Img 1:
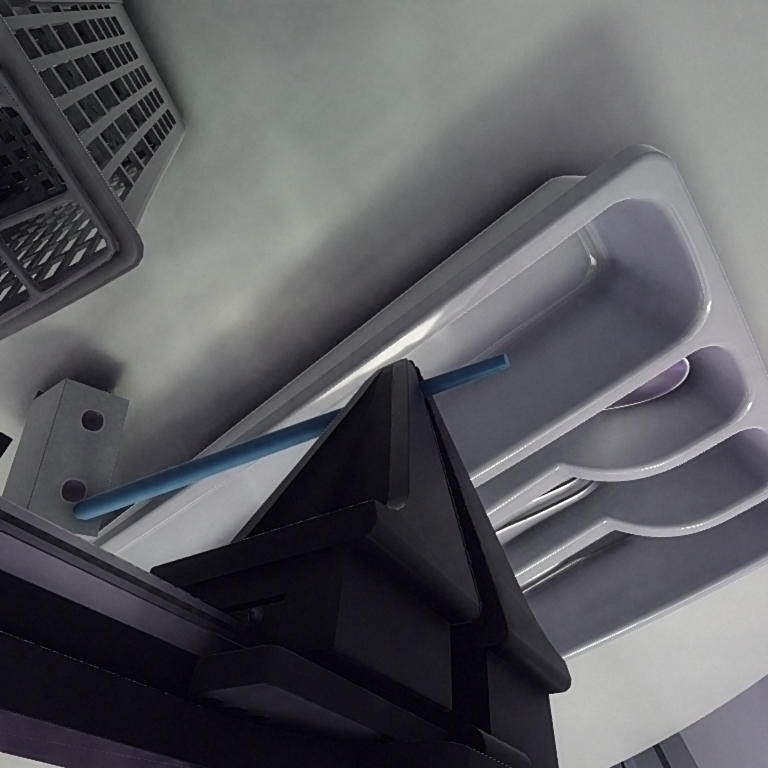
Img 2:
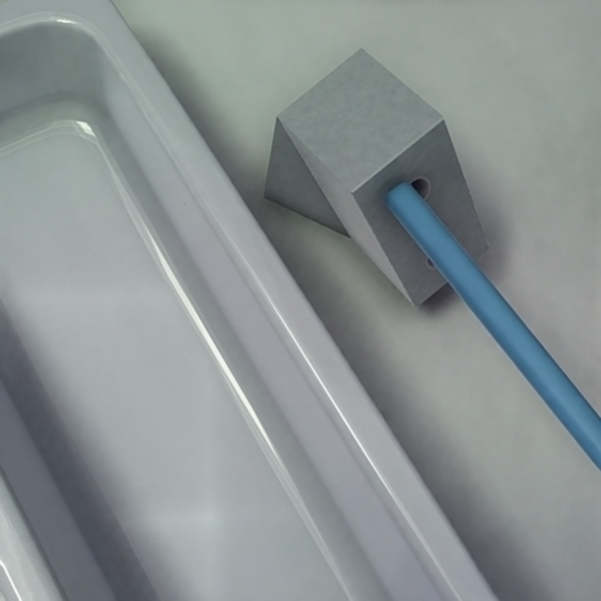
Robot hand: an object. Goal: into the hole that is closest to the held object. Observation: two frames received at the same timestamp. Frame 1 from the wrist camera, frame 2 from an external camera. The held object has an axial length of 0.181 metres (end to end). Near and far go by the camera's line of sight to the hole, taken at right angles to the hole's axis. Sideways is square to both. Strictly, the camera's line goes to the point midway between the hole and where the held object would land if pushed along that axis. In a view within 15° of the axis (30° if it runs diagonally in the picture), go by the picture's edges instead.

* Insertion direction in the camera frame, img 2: [-0.52, -0.64, 0.57]
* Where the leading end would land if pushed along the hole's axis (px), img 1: [79, 511]
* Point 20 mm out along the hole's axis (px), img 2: [464, 242]
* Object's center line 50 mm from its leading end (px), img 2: [522, 347]
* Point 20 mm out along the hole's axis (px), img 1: [97, 481]
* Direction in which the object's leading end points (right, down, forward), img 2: [-0.47, -0.71, 0.52]
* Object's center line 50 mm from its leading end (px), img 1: [161, 482]
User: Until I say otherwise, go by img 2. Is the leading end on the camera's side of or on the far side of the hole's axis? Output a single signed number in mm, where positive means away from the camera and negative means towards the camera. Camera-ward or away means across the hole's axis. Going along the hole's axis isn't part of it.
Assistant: -8.1
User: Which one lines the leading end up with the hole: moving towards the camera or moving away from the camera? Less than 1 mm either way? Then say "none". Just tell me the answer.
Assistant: Away
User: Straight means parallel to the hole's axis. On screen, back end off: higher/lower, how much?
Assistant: Lower, 6°
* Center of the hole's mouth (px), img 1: [73, 490]
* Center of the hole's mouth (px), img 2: [413, 194]
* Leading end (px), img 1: [82, 510]
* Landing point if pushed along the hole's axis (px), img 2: [392, 188]
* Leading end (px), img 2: [397, 193]
